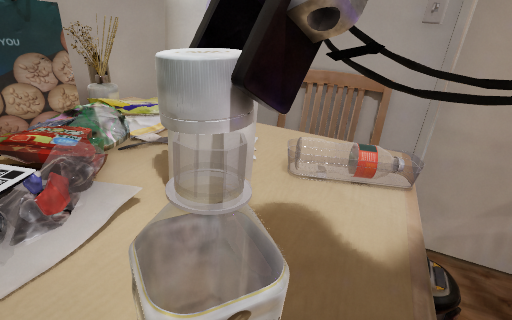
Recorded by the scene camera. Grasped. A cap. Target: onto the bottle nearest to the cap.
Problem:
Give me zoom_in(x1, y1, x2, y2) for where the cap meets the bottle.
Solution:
zoom_in(140, 20, 300, 180)
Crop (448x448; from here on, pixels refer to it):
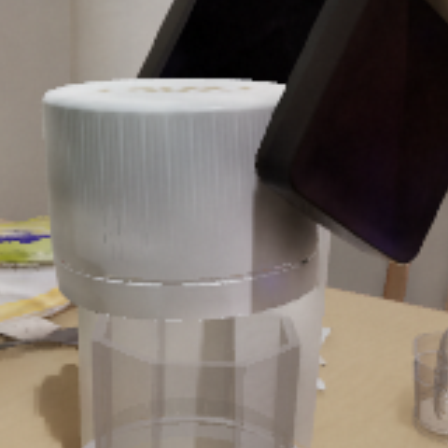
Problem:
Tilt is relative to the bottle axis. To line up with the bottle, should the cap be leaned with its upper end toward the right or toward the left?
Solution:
Its upper end should be leaned toward the right.
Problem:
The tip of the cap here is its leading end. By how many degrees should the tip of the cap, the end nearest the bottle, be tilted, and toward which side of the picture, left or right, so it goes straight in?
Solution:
4.9° to the left
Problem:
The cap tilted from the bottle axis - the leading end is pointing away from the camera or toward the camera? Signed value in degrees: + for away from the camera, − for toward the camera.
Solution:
1.3
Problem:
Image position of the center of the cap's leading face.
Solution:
(191, 275)
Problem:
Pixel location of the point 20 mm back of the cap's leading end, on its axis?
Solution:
(179, 105)
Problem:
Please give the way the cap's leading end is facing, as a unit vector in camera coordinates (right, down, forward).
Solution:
[-0.01, 0.90, 0.43]
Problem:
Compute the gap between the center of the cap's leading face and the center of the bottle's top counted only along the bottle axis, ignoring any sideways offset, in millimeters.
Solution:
6.4 mm
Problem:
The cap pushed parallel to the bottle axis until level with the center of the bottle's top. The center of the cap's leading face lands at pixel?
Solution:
(190, 324)
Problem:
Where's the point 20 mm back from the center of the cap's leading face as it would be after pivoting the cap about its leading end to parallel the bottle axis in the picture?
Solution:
(195, 105)
